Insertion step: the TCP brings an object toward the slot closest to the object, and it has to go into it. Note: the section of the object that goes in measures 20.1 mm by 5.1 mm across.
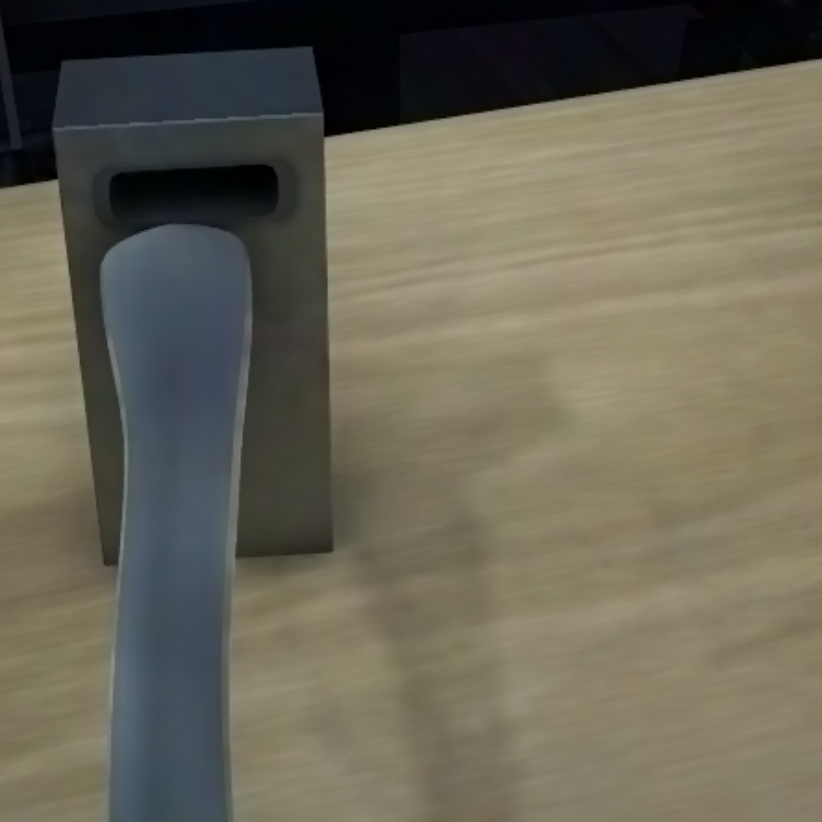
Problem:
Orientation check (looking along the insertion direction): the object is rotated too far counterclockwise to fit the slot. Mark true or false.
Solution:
True
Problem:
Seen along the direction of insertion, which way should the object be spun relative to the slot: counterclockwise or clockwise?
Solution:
It should be spun clockwise.
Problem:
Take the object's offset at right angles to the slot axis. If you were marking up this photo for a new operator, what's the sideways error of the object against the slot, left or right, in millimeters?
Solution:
Left, 2.8 mm
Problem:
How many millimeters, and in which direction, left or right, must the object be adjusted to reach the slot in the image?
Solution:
2.8 mm, right
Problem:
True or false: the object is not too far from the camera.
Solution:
False
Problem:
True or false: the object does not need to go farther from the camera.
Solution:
True
